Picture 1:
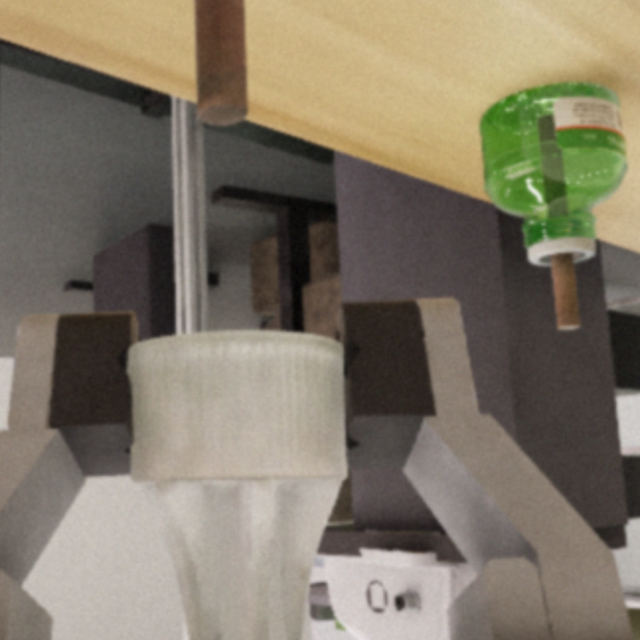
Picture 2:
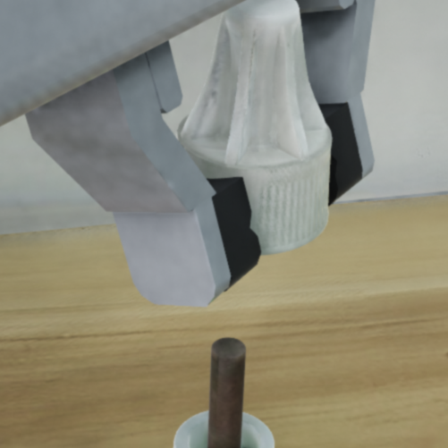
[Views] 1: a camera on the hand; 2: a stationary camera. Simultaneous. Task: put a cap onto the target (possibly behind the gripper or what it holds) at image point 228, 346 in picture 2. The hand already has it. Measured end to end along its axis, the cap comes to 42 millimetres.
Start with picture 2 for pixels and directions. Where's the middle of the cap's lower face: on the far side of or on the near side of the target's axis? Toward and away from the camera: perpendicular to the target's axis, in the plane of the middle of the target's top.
near side
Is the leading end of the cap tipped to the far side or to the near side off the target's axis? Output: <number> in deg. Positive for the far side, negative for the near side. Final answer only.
0
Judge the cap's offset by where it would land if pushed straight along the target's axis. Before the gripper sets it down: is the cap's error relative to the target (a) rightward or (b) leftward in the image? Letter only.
a
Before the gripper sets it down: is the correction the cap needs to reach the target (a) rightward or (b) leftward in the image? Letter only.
b
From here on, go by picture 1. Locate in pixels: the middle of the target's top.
[222, 116]
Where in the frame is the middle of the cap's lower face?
[233, 349]
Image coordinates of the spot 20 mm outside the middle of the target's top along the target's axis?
[227, 261]
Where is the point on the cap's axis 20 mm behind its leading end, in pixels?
[239, 503]
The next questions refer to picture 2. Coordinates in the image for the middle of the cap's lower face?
[250, 215]
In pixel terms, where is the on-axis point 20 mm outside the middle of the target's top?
[232, 261]
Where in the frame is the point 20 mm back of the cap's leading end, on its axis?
[255, 117]
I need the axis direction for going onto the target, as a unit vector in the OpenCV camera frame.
[-0.06, 0.87, 0.48]
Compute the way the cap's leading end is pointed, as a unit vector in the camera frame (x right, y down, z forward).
[-0.06, 0.88, 0.48]
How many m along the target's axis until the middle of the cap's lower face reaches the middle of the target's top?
0.0312 m
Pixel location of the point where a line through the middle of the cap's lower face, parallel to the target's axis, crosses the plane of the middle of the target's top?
[242, 351]
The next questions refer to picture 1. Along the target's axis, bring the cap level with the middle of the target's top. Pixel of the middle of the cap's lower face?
[226, 125]
